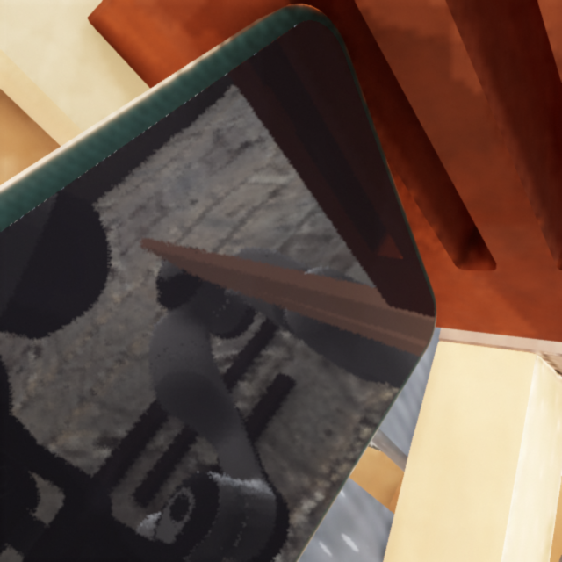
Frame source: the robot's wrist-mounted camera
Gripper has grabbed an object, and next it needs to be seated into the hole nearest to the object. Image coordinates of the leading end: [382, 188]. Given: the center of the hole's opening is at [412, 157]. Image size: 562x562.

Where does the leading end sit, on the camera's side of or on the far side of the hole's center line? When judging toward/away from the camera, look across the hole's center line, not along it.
far side
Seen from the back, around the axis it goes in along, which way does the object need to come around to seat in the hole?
Counterclockwise
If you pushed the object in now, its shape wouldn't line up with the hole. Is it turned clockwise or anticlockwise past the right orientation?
It's turned clockwise past it.
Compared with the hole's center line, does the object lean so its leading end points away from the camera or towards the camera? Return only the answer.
away
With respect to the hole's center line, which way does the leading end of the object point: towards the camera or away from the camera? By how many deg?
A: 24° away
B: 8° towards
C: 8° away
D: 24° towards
C
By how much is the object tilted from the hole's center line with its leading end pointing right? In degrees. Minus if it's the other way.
11
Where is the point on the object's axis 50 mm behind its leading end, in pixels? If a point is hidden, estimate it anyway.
[235, 358]
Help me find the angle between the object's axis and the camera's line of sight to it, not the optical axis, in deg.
46°
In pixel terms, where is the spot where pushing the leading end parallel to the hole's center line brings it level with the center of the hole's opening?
[394, 165]
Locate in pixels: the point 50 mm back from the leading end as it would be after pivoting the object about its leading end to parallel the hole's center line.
[279, 398]
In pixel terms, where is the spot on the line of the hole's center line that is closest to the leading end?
[400, 181]
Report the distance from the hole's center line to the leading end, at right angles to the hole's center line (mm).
5 mm
